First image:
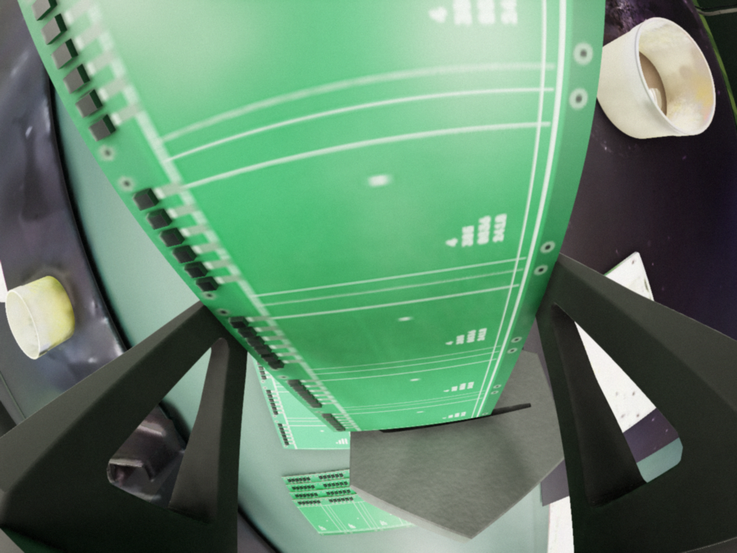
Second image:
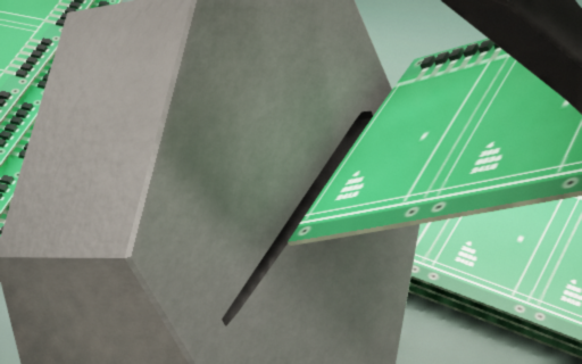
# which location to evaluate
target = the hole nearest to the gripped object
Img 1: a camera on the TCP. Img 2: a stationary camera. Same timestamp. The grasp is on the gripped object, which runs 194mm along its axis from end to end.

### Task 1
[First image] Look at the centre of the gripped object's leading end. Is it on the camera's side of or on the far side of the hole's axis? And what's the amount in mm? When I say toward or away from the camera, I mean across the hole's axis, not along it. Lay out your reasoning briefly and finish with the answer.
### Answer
The first image: leading end at (411, 425), hole at (455, 418)
The second image: leading end at (357, 143), hole at (305, 209)
Let g be the gap along the axis, d the offset away from the first image's camera, and s the offset to the right in the first image
s ≈ -22.5 mm
In the first image it looks -5.5 mm out along the axis: 0.41 g + 0.9 d + 0.14 s = -5.5
In the second image it looks 14.0 mm out along the axis: 0.81 g + 0.32 d - 0.49 s = 14.0
Solving: g = 5.7 mm, d = -5.2 mm
So: 5.2 mm to the camera's side

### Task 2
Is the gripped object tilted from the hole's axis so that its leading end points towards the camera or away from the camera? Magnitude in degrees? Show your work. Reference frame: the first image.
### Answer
Leading end at (411, 425)
50 mm back along its center line: (402, 392)
If it were straight, that would be at (402, 374)
The difference has a component of 17.4 px towards the camera
At about 2.28 px/mm, that's 17.4 / 2.28 = 7.6 mm
Its tail end leans asin(7.6 / 50) = 9° that way, so its leading end points away from the camera
So: 9 degrees away

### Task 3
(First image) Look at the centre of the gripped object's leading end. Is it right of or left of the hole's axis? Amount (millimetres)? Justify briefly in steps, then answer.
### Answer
Leading end at (411, 425), hole at (455, 418)
Gap along the axis ≈ 5.7 mm
Pushed straight in, it lands at (412, 429)
Its miss has a component of 43.5 px left
Scale that way ≈ 1.93 px/mm
Offset = 43.5 / 1.93 = 22.5 mm
So: 22.5 mm left
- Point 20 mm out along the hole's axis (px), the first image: (457, 401)
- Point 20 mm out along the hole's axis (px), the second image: (372, 207)
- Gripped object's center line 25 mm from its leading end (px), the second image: (435, 125)
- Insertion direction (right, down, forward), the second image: [-0.80, 0.03, 0.60]
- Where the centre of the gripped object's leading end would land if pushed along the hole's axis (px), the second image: (339, 144)

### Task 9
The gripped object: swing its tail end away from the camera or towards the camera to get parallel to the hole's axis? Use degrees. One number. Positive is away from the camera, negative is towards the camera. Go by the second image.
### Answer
5
